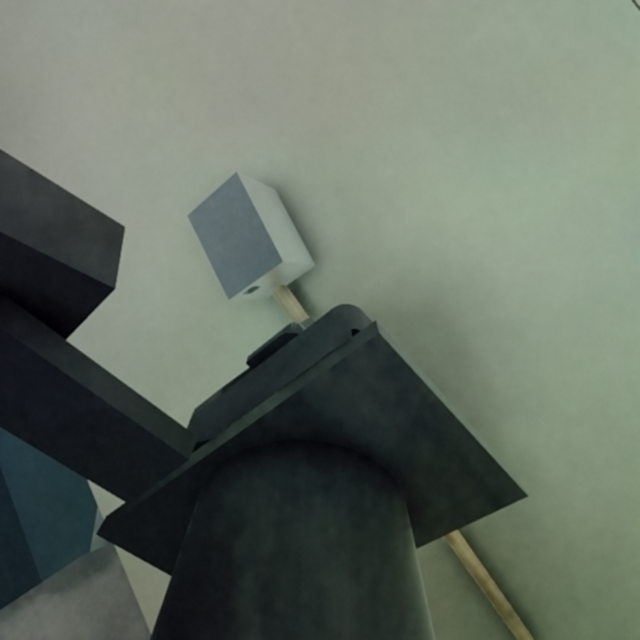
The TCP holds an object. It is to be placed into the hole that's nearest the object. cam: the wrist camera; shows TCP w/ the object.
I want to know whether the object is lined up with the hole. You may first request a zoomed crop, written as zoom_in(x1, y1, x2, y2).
zoom_in(220, 240, 320, 340)
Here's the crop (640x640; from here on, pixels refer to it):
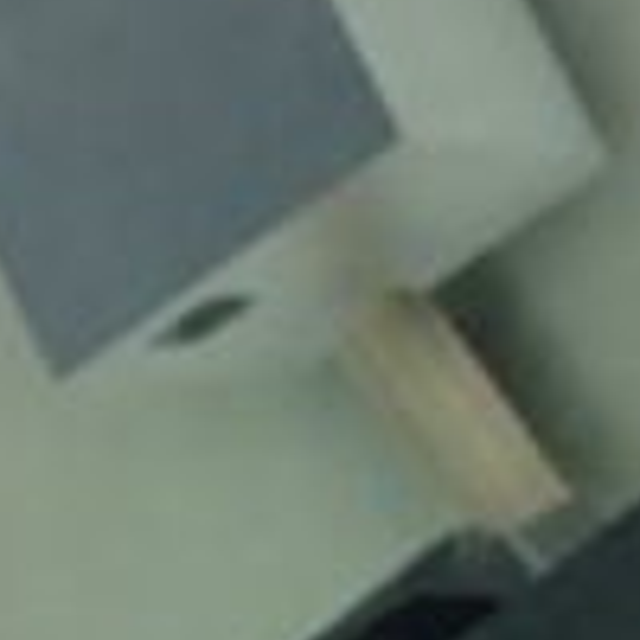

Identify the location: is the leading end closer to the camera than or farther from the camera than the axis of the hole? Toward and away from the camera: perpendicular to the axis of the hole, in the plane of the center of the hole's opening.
farther

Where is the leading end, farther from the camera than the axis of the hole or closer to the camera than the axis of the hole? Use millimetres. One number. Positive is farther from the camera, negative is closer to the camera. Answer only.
11

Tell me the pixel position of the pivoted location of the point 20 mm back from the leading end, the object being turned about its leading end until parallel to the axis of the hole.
[484, 525]

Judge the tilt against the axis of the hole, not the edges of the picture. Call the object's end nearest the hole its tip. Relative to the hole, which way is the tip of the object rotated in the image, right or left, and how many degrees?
Left, 7.7 degrees

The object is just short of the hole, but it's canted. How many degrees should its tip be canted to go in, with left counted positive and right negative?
-7.7°

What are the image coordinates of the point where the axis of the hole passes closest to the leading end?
[215, 348]

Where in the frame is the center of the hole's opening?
[201, 321]

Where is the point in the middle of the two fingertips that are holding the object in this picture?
[585, 606]

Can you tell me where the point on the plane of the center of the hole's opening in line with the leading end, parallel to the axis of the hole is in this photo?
[362, 287]

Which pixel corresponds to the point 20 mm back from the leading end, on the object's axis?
[512, 507]

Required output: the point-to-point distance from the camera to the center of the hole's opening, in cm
18.9 cm

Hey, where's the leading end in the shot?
[375, 312]

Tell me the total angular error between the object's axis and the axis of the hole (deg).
7.9°
